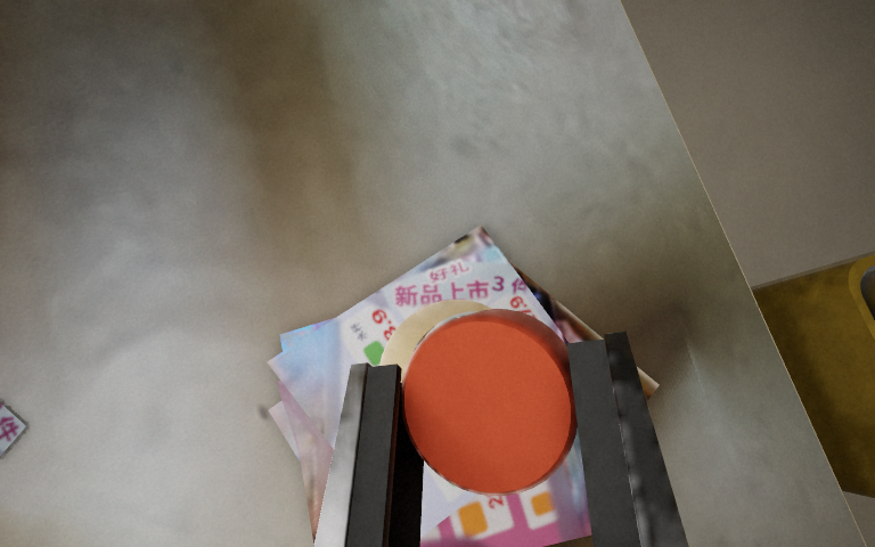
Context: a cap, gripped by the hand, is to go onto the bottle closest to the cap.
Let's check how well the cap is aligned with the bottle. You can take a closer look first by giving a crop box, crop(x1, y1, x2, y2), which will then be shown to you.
crop(370, 220, 680, 530)
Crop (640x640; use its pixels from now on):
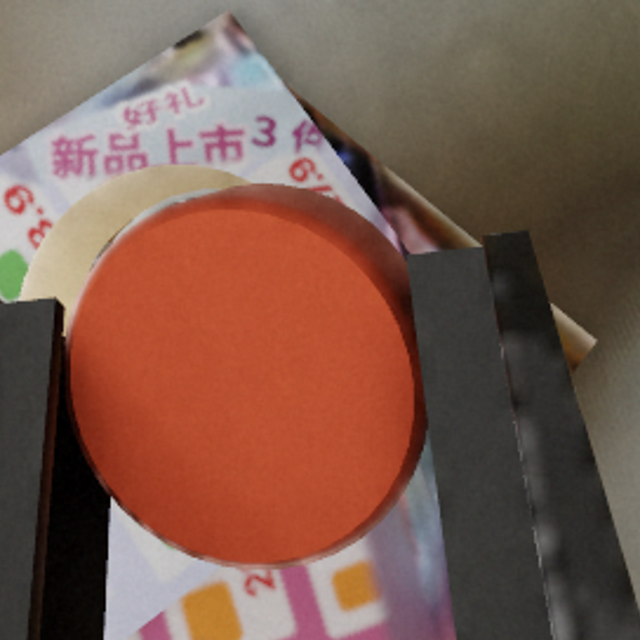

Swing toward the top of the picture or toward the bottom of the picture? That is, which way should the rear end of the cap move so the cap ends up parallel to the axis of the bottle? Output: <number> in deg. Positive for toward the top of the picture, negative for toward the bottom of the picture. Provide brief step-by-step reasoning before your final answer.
Leading end at (268, 343)
20 mm back along its center line: (232, 385)
If it were straight, that would be at (307, 342)
The difference has a component of 42.6 px toward the bottom of the picture
At about 9.8 px/mm, that's 42.6 / 9.8 = 4.3 mm
Its rear end leans asin(4.3 / 20) = 12° that way, so its leading end points toward the top of the picture
Final answer: 12

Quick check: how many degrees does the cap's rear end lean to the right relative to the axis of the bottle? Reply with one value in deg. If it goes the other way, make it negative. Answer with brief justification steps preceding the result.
Leading end at (268, 343)
20 mm back along its center line: (232, 385)
If it were straight, that would be at (307, 342)
The difference has a component of 71.8 px to the left
At about 9.36 px/mm, that's 71.8 / 9.36 = 7.7 mm
Its rear end leans asin(7.7 / 20) = 23° that way, so its leading end points to the right
Final answer: -23

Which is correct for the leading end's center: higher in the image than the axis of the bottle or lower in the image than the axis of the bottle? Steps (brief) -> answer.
Leading end at (268, 343), bottle at (219, 319)
Gap along the axis ≈ 11.3 mm
Pushed straight on, it lands at (250, 343)
Its miss has a component of 24.8 px toward the bottom of the picture
Scale that way ≈ 7.53 px/mm
Offset = 24.8 / 7.53 = 3.3 mm
Final answer: Lower
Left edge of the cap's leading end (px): (116, 329)
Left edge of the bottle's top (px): (86, 318)
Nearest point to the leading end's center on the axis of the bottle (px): (234, 316)
